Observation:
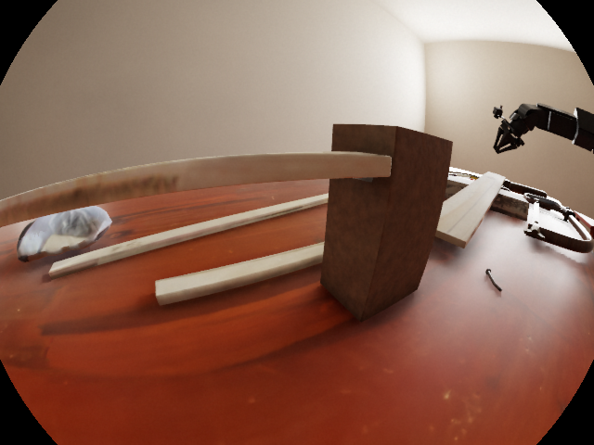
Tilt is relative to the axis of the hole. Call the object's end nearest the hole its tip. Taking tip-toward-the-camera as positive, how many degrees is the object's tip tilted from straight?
3 degrees
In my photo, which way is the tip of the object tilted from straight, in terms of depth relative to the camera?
Toward the camera
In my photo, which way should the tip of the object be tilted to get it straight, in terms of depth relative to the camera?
Away from the camera
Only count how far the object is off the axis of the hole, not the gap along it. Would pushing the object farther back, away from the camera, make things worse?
No
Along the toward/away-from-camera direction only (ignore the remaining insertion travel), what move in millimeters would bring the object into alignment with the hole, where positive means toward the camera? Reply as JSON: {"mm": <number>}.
{"mm": -9.3}
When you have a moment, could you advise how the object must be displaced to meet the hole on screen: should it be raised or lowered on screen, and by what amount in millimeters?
Lowered, 1.5 mm
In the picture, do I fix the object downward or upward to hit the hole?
Fix it downward in the picture.
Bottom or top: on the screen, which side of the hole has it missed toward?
top
